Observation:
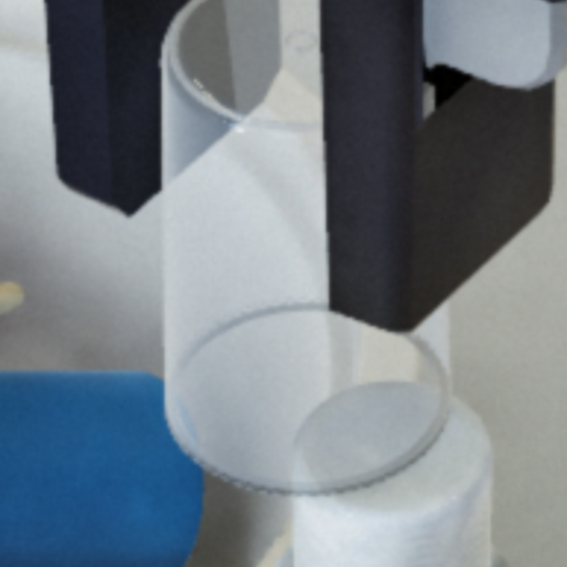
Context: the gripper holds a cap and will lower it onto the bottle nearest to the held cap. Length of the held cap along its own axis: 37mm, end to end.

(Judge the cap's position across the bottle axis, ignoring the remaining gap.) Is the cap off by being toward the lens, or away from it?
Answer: Away from the lens, 4.7 mm.
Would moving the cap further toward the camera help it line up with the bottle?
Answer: Yes
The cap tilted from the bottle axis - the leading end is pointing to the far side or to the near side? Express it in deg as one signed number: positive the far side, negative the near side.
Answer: -1
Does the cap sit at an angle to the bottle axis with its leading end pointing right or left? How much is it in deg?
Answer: left, 1 degree
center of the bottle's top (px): (392,444)
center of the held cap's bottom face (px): (308,398)
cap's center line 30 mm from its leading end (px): (302,111)
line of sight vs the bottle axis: 45 degrees
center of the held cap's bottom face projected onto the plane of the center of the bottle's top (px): (308,406)
